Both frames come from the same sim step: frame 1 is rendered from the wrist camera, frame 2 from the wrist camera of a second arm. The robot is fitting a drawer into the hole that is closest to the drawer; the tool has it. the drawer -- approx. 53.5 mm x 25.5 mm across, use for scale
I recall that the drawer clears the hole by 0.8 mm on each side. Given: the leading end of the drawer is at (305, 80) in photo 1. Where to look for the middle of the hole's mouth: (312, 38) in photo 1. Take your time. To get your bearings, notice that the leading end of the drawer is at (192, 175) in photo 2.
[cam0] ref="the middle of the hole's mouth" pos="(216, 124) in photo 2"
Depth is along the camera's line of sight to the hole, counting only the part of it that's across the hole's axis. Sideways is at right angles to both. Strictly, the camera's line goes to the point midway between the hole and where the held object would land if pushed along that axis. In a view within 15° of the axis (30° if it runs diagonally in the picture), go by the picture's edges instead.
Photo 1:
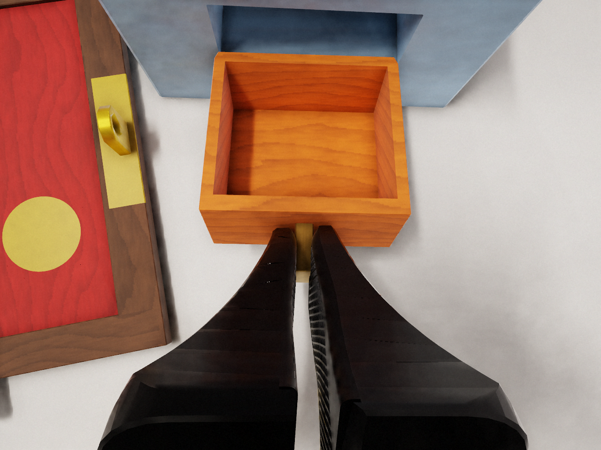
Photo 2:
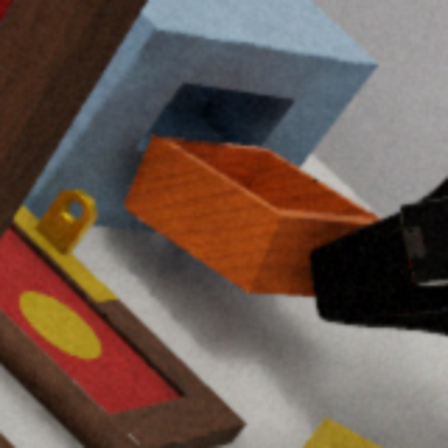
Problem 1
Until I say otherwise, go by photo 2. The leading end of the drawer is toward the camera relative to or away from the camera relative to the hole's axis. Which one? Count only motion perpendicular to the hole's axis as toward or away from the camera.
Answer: away
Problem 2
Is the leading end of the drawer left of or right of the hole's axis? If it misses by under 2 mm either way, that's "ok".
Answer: left
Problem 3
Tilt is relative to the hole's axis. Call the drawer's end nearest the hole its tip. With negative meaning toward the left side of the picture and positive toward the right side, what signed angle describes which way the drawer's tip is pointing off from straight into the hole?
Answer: -13°
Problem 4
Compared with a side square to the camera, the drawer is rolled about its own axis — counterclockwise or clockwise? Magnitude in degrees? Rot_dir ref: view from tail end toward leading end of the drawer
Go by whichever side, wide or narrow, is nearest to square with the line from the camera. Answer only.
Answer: counterclockwise, 17°
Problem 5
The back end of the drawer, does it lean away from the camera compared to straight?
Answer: No
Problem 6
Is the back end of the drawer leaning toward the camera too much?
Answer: Yes
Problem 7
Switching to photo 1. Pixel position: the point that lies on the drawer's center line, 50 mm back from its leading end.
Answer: (303, 226)
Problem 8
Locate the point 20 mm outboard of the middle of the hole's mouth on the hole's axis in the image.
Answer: (310, 106)
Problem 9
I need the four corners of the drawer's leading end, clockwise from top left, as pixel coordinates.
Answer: (216, 50), (395, 55), (379, 107), (226, 102)
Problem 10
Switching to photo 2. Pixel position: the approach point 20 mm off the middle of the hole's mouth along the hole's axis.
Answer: (258, 168)
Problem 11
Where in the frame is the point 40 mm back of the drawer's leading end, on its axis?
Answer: (292, 239)
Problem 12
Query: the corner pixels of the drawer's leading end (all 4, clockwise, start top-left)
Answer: (151, 133), (260, 146), (231, 215), (121, 205)
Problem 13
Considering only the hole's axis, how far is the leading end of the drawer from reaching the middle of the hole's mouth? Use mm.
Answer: 4.4 mm
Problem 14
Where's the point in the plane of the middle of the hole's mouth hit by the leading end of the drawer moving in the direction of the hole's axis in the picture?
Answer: (183, 165)
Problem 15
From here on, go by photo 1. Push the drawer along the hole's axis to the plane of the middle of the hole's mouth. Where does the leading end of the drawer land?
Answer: (305, 68)
